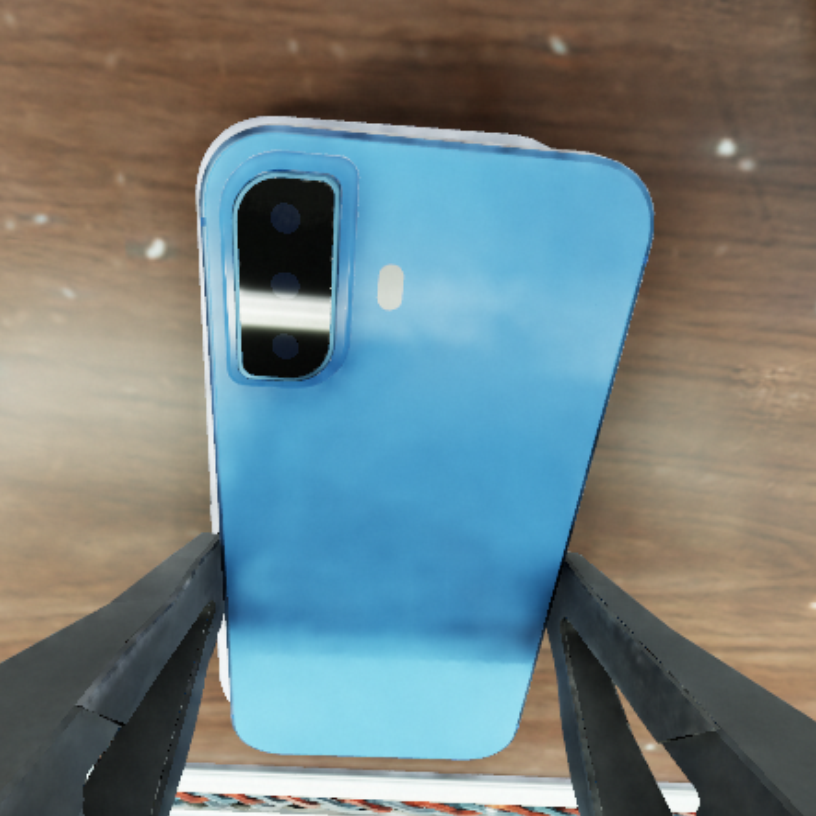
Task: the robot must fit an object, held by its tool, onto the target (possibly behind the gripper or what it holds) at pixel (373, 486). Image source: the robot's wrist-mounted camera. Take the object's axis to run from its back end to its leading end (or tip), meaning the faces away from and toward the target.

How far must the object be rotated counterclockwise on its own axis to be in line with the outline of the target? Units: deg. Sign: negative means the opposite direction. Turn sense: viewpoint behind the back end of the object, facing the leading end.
1

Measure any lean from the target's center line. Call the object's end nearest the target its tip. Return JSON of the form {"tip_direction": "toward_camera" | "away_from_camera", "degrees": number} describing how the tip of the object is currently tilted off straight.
{"tip_direction": "toward_camera", "degrees": 6}

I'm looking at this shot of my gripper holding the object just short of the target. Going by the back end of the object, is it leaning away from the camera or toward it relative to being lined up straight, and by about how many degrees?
Away from the camera, 6°

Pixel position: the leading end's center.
[397, 510]

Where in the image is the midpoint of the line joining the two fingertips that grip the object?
[391, 564]

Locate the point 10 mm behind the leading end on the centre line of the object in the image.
[397, 542]

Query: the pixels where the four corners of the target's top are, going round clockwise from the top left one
[189, 109], [595, 141], [495, 734], [220, 725]

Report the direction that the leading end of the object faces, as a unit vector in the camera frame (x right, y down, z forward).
[-0.02, -0.45, 0.89]

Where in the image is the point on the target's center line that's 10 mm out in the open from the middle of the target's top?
[372, 510]

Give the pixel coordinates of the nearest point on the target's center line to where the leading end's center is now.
[372, 511]

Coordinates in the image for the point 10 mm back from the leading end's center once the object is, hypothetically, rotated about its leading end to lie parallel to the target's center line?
[397, 538]

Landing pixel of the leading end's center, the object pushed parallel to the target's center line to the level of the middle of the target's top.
[396, 486]

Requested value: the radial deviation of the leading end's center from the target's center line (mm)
5.2 mm
